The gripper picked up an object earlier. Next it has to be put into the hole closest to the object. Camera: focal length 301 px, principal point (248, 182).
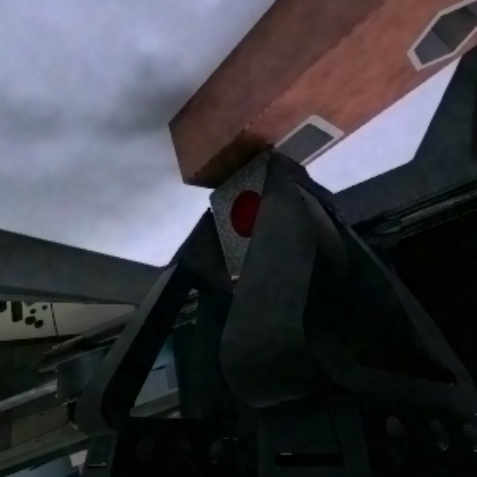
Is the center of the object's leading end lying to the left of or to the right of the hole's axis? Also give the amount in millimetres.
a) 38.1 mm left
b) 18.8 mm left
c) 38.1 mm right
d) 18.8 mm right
b

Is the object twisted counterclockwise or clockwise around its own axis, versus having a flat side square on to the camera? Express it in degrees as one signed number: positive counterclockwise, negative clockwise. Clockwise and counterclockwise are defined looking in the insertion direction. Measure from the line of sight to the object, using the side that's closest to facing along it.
33

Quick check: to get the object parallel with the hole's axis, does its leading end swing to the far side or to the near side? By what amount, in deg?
far side, 2°

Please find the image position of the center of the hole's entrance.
(287, 157)

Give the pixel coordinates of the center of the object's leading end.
(249, 176)

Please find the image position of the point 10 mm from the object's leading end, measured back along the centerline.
(257, 196)

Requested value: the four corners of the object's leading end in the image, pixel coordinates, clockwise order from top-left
(206, 195), (265, 147), (293, 157), (237, 198)

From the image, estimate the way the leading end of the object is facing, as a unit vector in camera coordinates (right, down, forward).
[-0.33, -0.84, 0.42]

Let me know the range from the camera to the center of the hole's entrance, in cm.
13.5 cm

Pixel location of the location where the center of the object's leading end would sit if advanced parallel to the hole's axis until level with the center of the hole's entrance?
(248, 172)
